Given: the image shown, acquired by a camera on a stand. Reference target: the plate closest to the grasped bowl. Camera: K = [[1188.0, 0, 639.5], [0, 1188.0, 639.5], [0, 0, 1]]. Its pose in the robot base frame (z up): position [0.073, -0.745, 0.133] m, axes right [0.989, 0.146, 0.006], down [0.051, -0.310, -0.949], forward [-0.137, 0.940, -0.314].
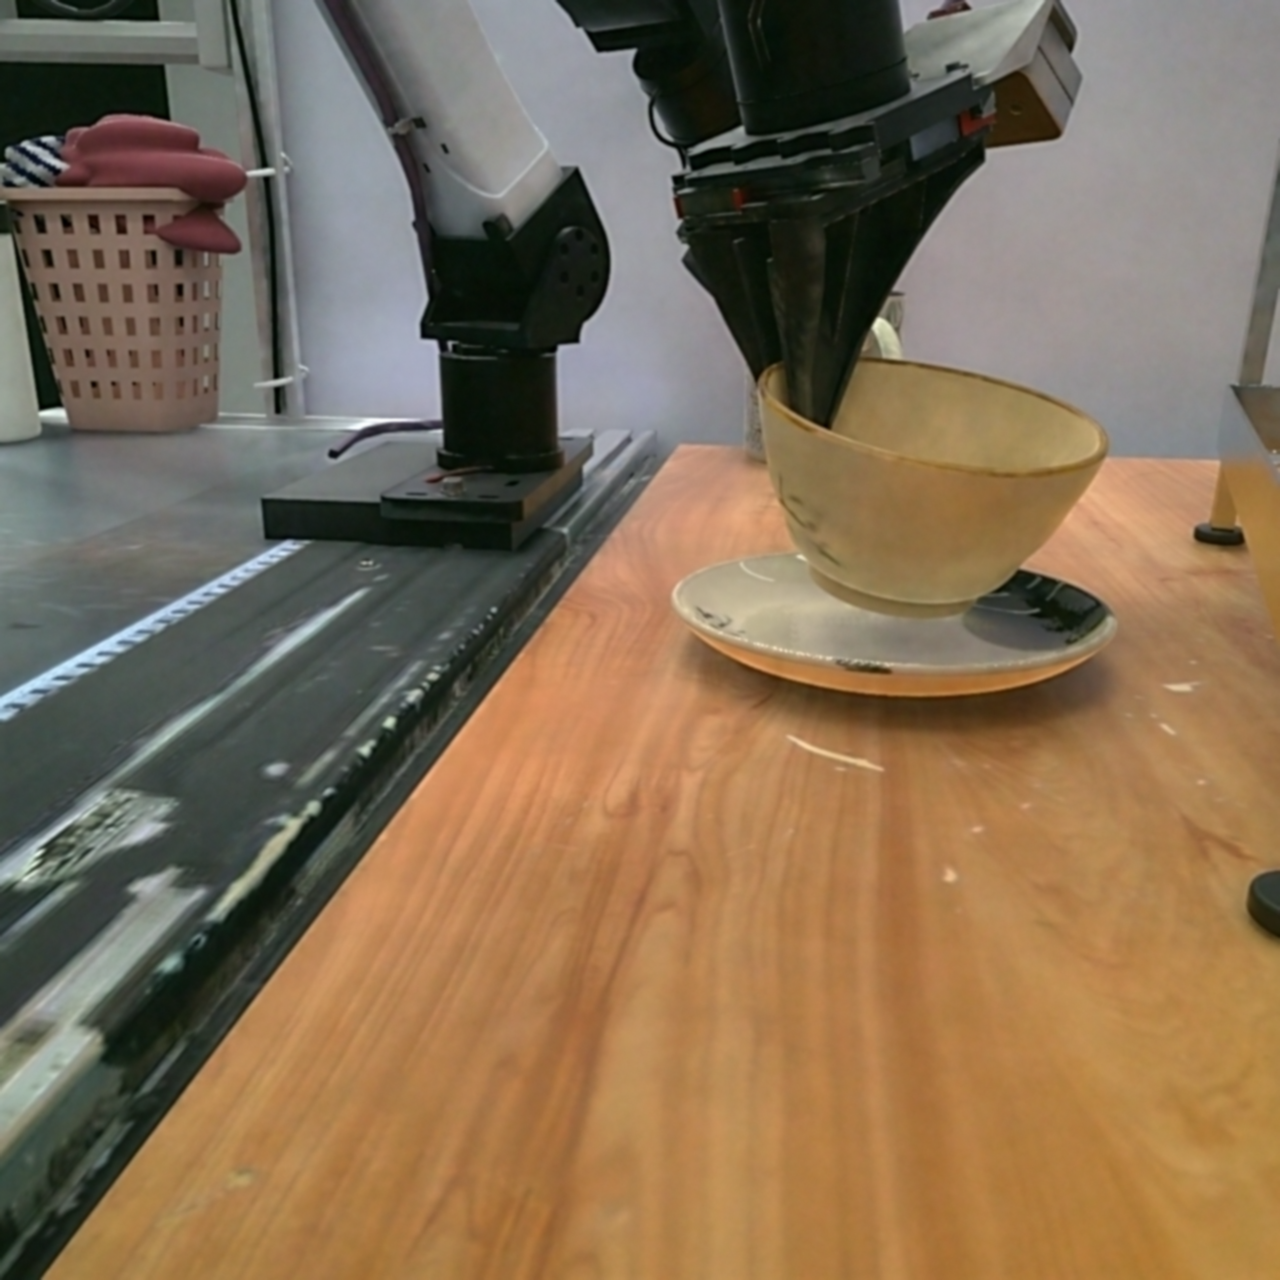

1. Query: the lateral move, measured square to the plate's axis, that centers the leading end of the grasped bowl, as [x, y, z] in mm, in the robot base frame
[-0.7, 1.6, 0.0]
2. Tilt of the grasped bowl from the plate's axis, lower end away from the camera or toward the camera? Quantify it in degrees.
Away, 8°
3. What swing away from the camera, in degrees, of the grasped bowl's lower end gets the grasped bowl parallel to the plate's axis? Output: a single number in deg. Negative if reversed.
-8
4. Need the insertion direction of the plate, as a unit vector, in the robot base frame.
[0.00, 0.00, -1.00]
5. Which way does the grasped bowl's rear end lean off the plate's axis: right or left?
Right
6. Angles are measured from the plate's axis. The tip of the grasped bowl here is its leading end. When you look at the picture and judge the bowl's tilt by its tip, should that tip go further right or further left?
The tip should go further right.
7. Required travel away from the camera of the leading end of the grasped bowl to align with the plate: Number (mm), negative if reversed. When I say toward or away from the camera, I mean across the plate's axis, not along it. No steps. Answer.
1.5
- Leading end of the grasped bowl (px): (890,581)
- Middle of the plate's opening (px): (886,601)
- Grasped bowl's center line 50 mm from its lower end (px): (920,444)
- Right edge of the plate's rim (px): (1102,614)
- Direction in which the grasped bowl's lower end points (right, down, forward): [-0.10, 0.88, 0.47]
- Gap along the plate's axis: 7.6 mm
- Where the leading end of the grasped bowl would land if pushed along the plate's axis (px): (889,602)
